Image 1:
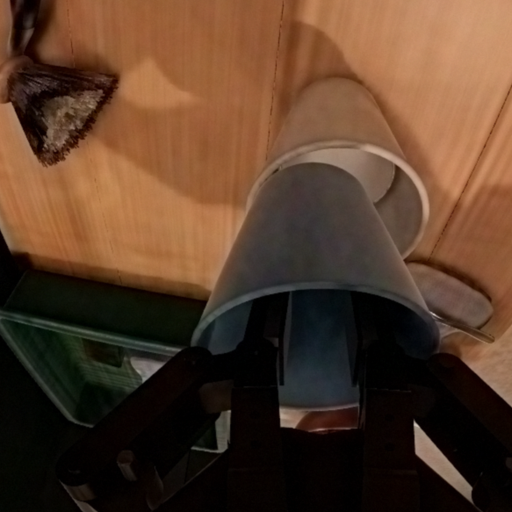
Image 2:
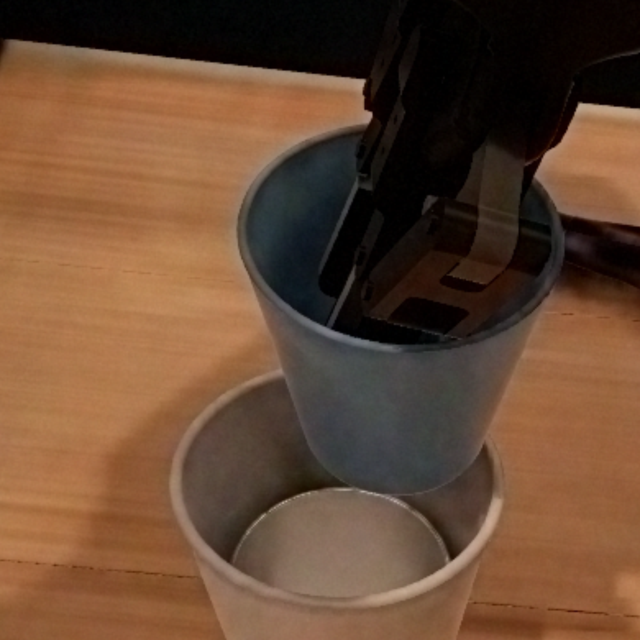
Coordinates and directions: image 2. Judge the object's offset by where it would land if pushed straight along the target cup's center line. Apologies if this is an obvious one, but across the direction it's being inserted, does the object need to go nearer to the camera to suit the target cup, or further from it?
nearer
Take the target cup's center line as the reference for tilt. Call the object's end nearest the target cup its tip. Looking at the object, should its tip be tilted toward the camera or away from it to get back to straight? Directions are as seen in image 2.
toward
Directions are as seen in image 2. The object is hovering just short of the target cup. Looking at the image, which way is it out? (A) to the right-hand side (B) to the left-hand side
A
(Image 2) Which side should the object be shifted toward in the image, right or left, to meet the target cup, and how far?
Left, 15.8 mm
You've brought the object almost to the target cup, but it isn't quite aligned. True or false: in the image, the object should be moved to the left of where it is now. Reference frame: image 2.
True
